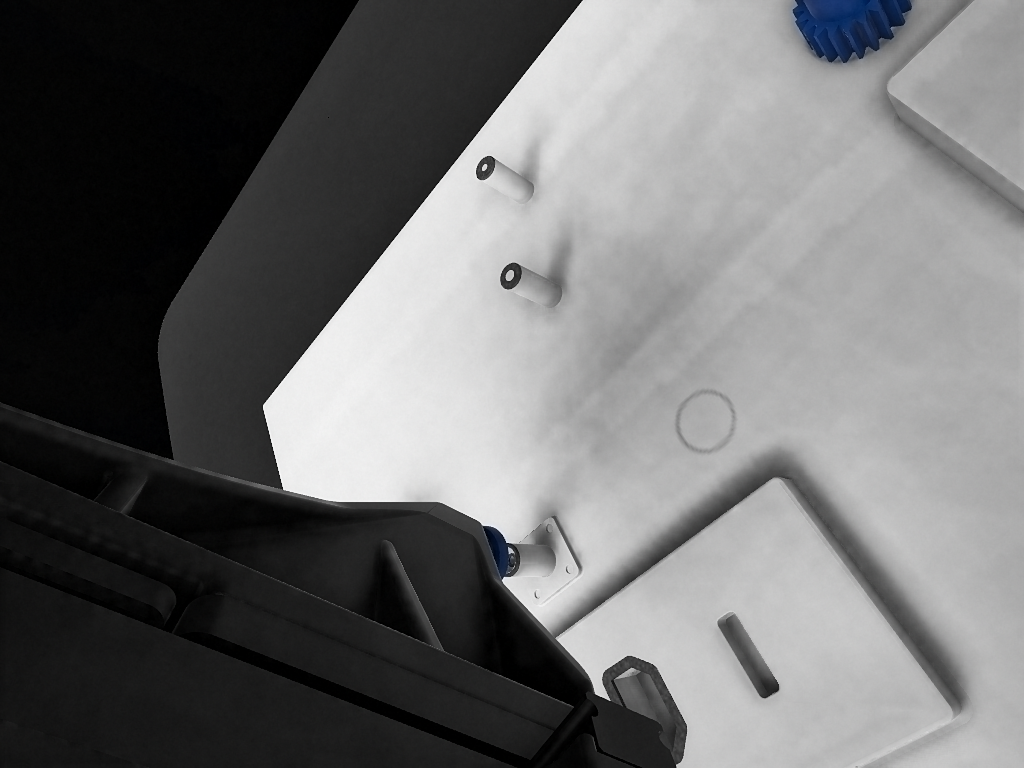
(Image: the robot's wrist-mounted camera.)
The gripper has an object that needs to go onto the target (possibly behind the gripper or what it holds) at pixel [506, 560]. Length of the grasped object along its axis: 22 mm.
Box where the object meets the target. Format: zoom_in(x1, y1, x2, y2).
zoom_in(450, 480, 600, 630)
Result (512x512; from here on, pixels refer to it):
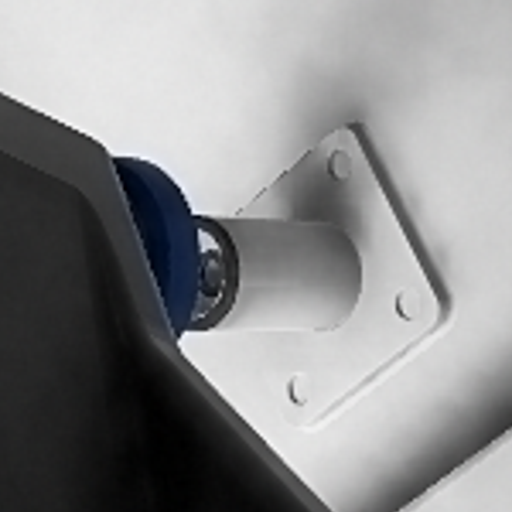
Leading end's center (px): [126, 265]

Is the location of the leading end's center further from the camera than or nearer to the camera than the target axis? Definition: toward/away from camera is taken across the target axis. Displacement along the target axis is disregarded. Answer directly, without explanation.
Nearer
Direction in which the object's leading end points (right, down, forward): [0.66, 0.21, 0.72]
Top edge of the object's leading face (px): [130, 157]

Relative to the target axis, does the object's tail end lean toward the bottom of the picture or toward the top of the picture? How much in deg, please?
1° up
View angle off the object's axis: 43°
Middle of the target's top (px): [191, 273]

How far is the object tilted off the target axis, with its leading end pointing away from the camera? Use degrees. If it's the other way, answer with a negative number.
0
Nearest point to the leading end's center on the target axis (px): [78, 270]
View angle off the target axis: 41°
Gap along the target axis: 11.9 mm

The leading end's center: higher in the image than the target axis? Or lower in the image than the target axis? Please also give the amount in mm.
0.4 mm higher
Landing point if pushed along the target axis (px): [238, 268]
